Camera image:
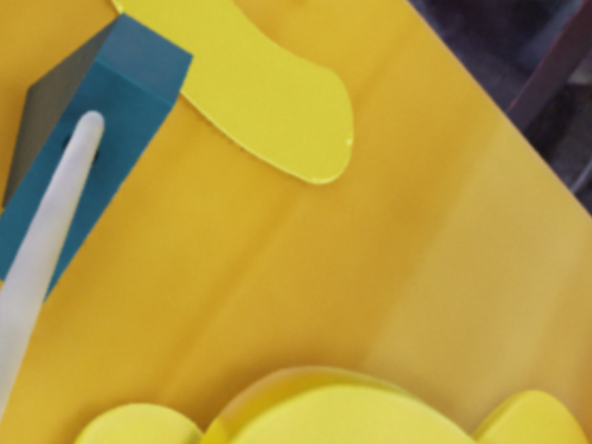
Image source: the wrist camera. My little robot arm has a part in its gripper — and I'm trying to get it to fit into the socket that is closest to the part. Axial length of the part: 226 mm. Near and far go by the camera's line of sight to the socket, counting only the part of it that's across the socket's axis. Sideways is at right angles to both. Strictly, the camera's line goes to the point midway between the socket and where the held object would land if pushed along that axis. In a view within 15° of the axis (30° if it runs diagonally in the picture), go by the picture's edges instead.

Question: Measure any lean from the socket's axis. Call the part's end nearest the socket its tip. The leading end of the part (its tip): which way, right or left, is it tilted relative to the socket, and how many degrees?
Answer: Left, 2.8°

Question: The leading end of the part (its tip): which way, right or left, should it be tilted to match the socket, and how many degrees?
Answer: Right, 2.8°

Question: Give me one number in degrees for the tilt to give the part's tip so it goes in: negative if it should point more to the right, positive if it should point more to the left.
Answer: -2.8°

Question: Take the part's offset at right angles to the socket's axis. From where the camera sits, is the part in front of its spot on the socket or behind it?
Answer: in front

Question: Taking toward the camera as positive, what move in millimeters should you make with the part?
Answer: -9 mm

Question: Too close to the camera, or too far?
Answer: Too close.
